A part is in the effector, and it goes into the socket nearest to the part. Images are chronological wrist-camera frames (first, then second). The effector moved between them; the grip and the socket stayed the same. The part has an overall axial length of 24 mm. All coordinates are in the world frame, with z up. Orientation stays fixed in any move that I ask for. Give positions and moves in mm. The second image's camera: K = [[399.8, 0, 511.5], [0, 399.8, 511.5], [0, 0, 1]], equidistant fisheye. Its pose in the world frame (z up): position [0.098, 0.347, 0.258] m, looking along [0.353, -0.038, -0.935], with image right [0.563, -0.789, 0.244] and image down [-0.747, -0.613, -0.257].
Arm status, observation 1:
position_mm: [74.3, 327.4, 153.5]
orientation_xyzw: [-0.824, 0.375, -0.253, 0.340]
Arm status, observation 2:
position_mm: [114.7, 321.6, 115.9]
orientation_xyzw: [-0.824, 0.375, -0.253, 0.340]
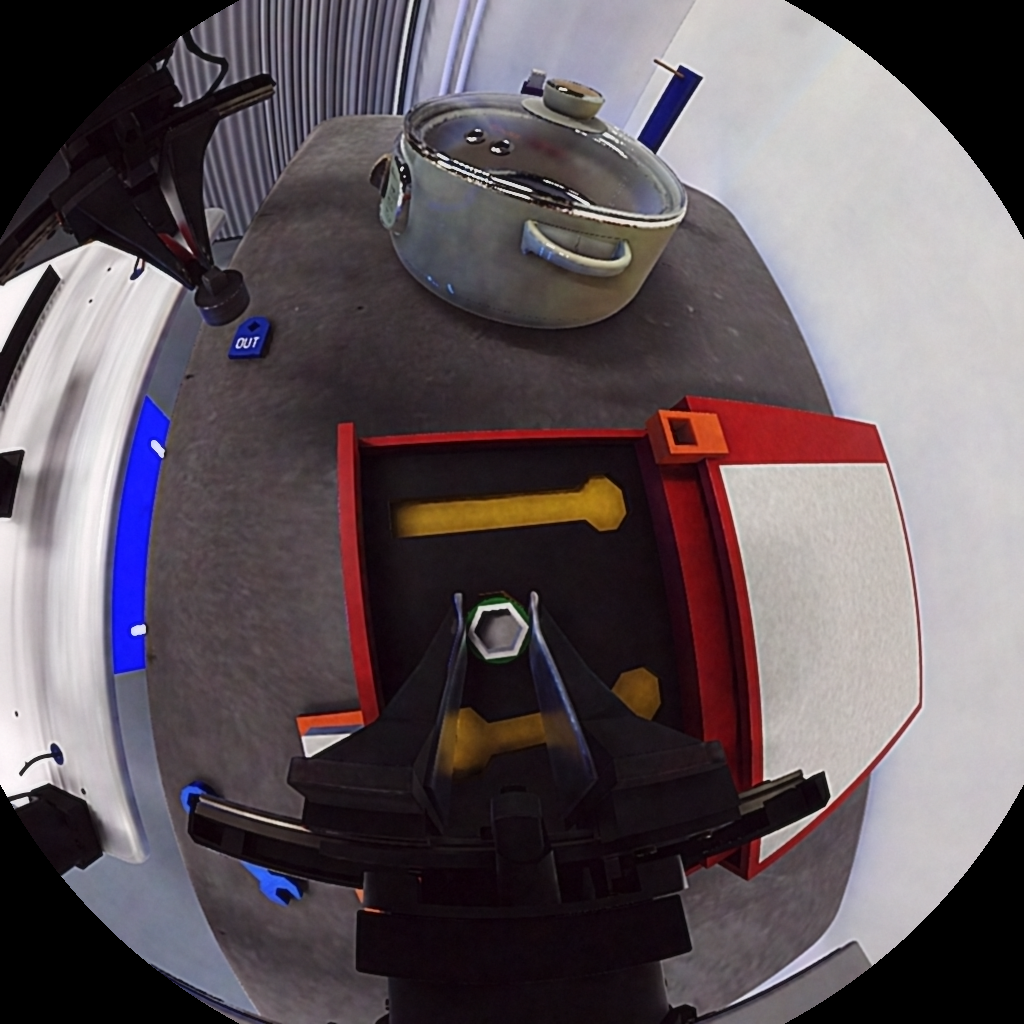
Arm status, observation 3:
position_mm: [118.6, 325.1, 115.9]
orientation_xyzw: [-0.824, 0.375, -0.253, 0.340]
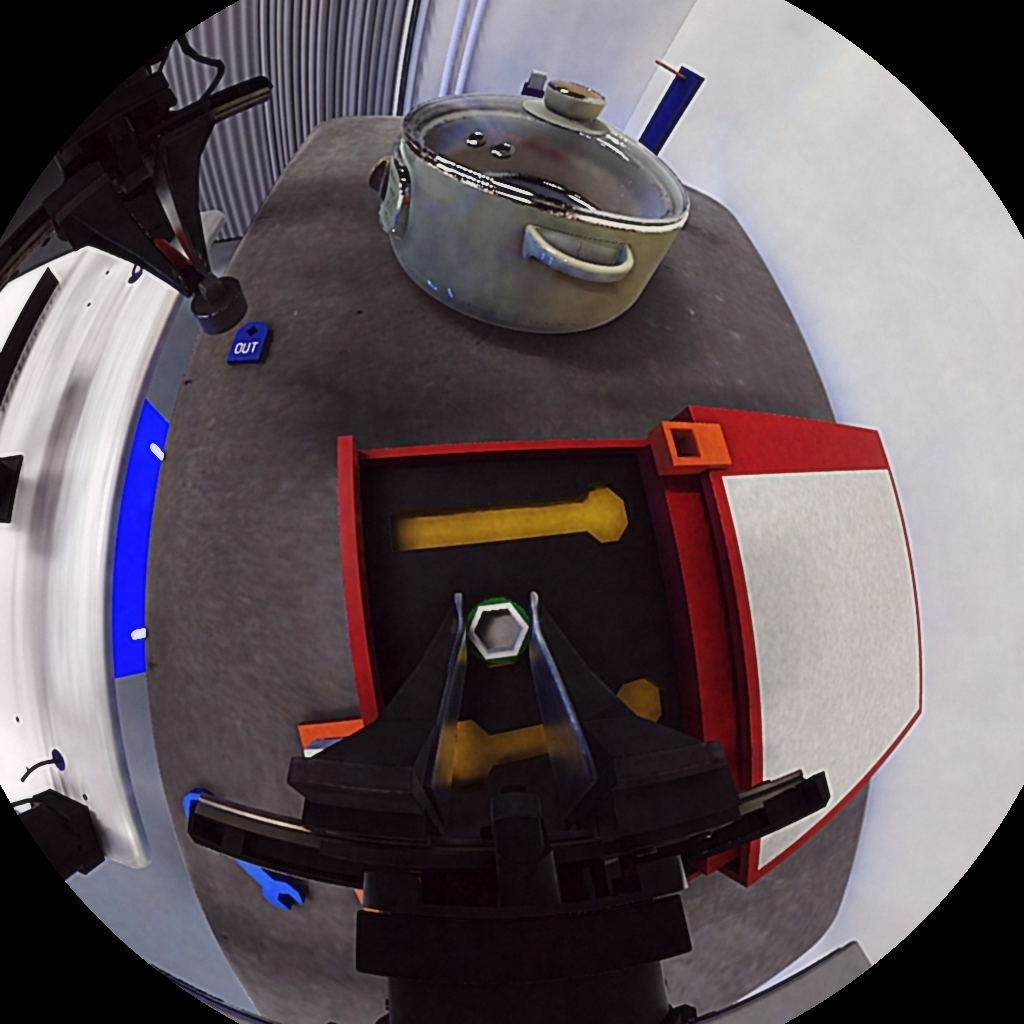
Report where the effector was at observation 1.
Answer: [74.3, 327.4, 153.5]
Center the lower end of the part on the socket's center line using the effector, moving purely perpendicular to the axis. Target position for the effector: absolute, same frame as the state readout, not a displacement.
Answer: [115.8, 320.4, 115.9]
